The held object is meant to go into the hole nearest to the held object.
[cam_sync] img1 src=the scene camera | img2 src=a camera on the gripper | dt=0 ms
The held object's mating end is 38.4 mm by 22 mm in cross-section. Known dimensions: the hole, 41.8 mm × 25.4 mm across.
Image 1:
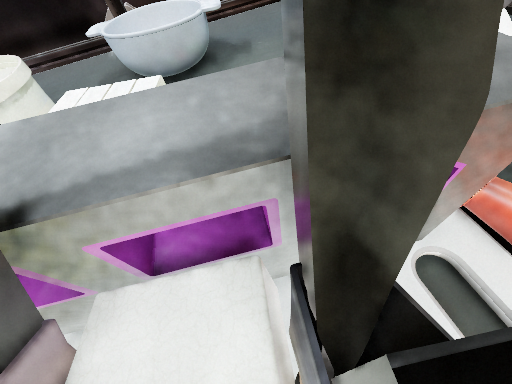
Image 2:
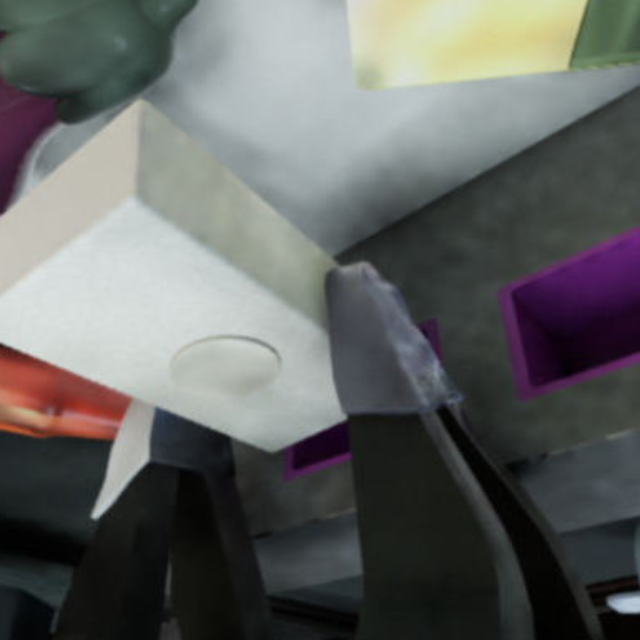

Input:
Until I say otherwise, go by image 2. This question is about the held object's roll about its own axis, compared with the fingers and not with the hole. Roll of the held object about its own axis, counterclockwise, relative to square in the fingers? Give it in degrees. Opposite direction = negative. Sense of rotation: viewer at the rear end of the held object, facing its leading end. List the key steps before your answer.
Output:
Across its leading end, its midline runs from (268, 413) to (402, 348)
Square in the fingers, that would run from (268, 405) to (404, 356)
So it's rolled about 6° counterclockwise
Final answer: 6
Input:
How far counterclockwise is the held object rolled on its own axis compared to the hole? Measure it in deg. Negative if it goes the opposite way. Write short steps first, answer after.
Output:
Across its leading end, its midline runs from (268, 413) to (402, 348)
Matched to the hole, that would run from (268, 406) to (404, 355)
So it's rolled about 6° counterclockwise
Final answer: 6
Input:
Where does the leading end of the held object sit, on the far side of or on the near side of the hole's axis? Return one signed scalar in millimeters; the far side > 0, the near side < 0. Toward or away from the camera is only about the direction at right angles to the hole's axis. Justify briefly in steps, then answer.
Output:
Image 2: leading end at (332, 382), hole at (357, 401)
Image 1: leading end at (196, 288), hole at (200, 246)
Let g be the gap along the axis, d the offset away from image 2's camera, and s the offset downward in image 2
s ≈ -0.3 mm
In image 2 it looks 7.3 mm out along the axis: 0.72 g + 0.69 d = 7.3
In image 1 it looks -1.5 mm across the axis (right is positive): 0.9 d + 0.44 s = -1.5
Solving: g = 11.6 mm, d = -1.5 mm
Final answer: -1.5
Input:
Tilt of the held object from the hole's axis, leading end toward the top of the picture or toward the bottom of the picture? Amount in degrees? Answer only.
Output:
1° up
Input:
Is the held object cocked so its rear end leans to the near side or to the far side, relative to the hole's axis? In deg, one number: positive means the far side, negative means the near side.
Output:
-7
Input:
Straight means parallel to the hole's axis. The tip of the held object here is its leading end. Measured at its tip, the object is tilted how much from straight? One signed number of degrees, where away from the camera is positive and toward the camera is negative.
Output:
+7°
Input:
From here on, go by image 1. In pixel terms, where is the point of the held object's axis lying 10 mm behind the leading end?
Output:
(193, 334)
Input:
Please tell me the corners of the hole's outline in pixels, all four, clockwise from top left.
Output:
(97, 247), (265, 204), (273, 245), (151, 276)
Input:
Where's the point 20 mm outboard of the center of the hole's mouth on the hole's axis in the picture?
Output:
(204, 325)
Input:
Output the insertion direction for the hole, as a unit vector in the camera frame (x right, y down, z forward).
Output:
[-0.21, -0.77, 0.60]
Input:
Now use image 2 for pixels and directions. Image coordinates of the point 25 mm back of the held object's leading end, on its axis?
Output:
(260, 339)
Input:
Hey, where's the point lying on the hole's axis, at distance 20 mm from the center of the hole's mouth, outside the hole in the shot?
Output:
(303, 366)
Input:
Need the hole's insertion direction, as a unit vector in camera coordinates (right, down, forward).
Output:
[0.63, 0.46, 0.63]
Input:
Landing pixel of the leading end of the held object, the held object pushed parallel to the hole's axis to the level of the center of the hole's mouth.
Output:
(362, 402)
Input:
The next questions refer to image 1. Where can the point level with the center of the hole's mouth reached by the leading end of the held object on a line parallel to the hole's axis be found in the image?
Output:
(194, 246)
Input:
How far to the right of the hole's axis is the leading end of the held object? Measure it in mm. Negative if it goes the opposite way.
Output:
-1.5
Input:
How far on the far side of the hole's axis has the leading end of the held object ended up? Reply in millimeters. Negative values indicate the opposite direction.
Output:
-0.4
